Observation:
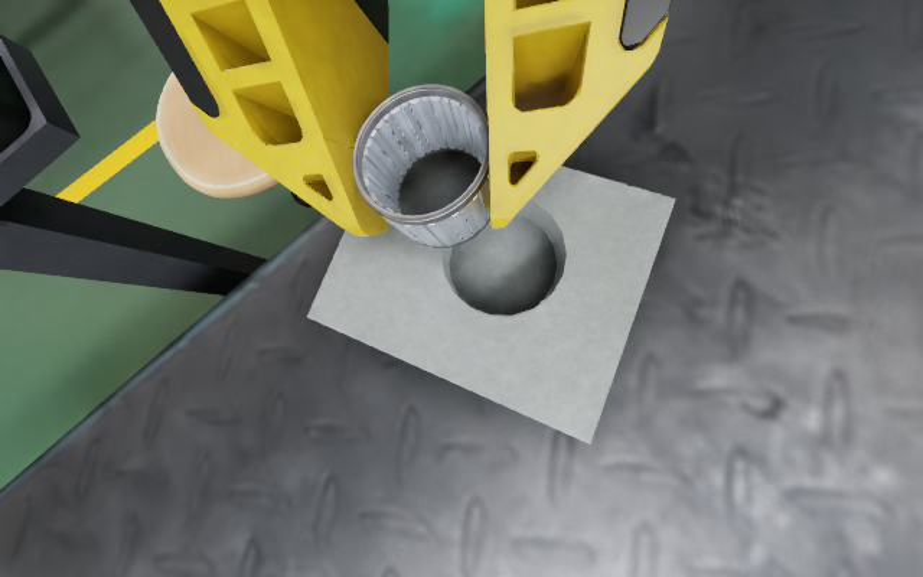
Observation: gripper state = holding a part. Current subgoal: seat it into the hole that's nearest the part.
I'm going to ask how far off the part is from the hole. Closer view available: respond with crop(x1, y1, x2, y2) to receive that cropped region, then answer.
crop(280, 30, 700, 450)
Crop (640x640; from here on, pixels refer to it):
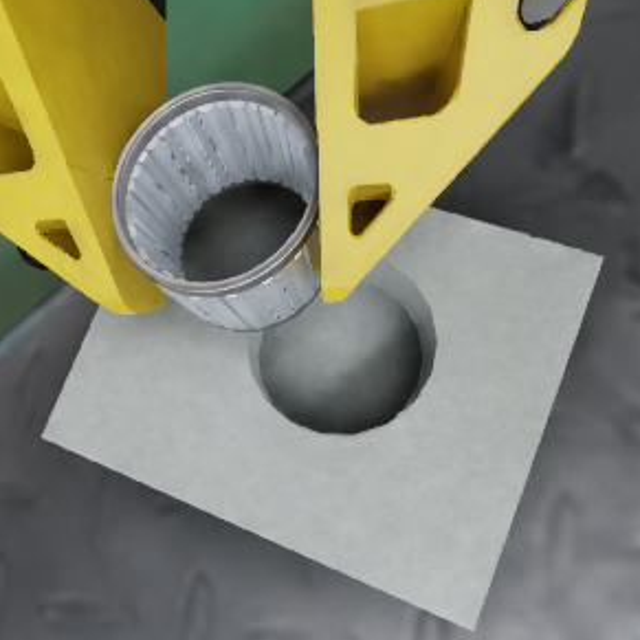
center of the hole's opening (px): [339, 340]
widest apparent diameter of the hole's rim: 189 px
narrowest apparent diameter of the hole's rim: 182 px
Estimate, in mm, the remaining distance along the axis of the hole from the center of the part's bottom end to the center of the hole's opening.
Hard to tell from nearly end-on: probably 2 to 13 mm. A look from the side would help.
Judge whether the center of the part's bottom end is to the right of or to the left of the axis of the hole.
left
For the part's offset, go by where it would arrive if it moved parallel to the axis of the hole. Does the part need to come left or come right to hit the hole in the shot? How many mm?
Right, 12.3 mm
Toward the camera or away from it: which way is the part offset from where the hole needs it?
Away
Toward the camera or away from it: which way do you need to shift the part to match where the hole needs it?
Toward
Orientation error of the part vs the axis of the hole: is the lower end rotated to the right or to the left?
right
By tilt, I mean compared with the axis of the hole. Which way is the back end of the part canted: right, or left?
It's canted left.
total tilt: 4°
